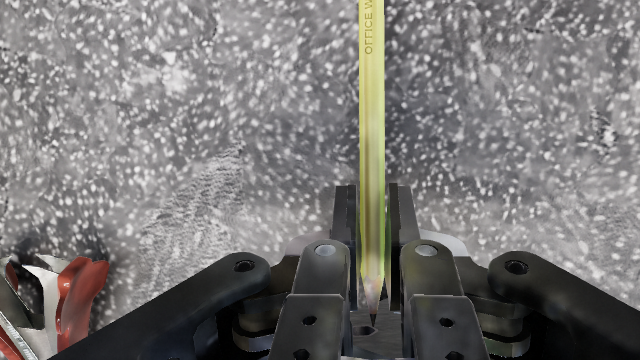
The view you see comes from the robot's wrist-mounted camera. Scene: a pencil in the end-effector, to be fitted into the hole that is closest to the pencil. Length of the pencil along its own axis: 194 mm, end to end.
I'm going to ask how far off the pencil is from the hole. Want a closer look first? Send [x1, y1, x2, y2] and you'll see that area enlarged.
[310, 220, 450, 360]
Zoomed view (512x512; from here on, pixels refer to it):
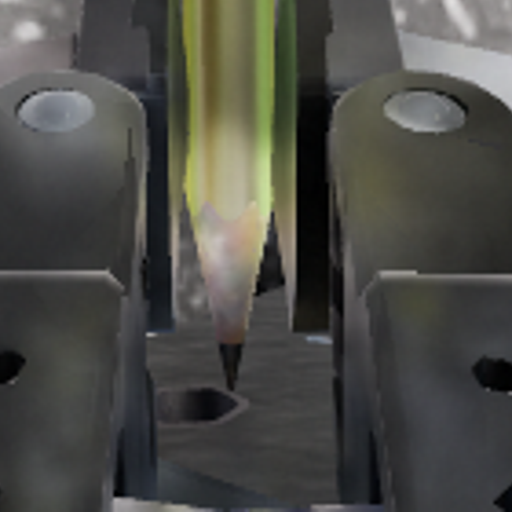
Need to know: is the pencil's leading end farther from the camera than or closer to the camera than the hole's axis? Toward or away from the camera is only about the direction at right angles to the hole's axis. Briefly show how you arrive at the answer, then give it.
Leading end at (231, 390), hole at (188, 405)
Gap along the axis ≈ 0.1 mm
Pushed straight in, it lands at (231, 390)
Its miss has a component of 12.8 px farther from the camera
Scale that way ≈ 4.14 px/mm
Offset = 12.8 / 4.14 = 3.1 mm
So: Farther
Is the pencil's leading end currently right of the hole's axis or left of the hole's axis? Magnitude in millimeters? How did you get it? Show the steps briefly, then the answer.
Leading end at (231, 390), hole at (188, 405)
Gap along the axis ≈ 0.1 mm
Pushed straight in, it lands at (231, 390)
Its miss has a component of 43.5 px right
Scale that way ≈ 11.53 px/mm
Offset = 43.5 / 11.53 = 3.8 mm
So: Right, 3.8 mm
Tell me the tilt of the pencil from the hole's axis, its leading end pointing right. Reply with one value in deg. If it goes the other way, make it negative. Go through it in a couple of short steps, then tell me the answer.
Leading end at (231, 390)
30 mm back along its center line: (229, 51)
If it were straight, that would be at (208, 52)
The difference has a component of 20.4 px right
At about 11.59 px/mm, that's 20.4 / 11.59 = 1.8 mm
Its back end leans asin(1.8 / 30) = 3° that way, so its leading end points left
So: -3
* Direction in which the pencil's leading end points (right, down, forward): [0.01, 1.00, 0.07]
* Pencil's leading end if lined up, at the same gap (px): (188, 405)
